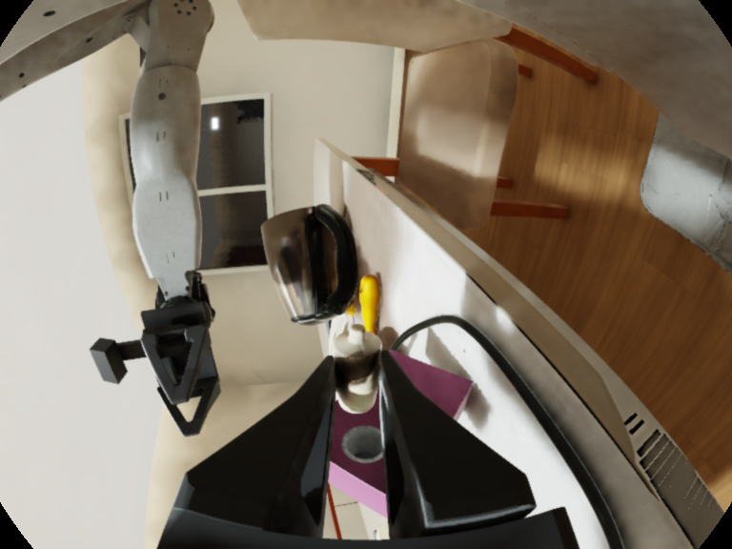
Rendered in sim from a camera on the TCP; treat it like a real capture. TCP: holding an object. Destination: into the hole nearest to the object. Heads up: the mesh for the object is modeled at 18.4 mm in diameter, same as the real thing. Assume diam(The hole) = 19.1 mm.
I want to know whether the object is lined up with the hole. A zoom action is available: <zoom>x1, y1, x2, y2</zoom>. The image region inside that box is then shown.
<zoom>240, 310, 460, 530</zoom>
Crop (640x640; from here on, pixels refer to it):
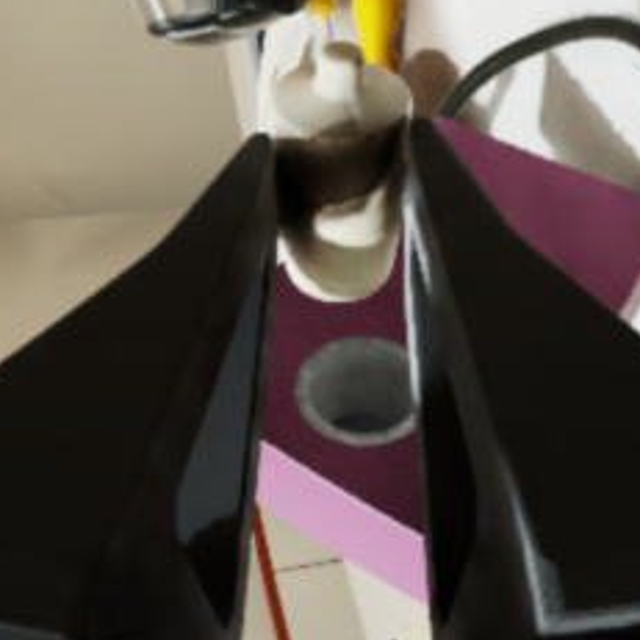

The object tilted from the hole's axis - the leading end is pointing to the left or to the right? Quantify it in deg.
0°

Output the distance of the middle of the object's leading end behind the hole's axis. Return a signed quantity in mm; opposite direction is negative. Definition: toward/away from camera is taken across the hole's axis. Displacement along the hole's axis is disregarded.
+2

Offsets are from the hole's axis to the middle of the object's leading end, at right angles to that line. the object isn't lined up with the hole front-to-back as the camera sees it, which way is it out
back, away from the camera
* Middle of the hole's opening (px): (364, 388)
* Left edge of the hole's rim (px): (307, 386)
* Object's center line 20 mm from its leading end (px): (339, 166)
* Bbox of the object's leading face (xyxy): [285, 228, 392, 305]
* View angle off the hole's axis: 34°
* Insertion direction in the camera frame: [-0.03, 0.92, 0.39]
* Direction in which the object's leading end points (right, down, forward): [-0.03, 0.92, 0.39]
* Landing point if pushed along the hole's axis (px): (337, 379)
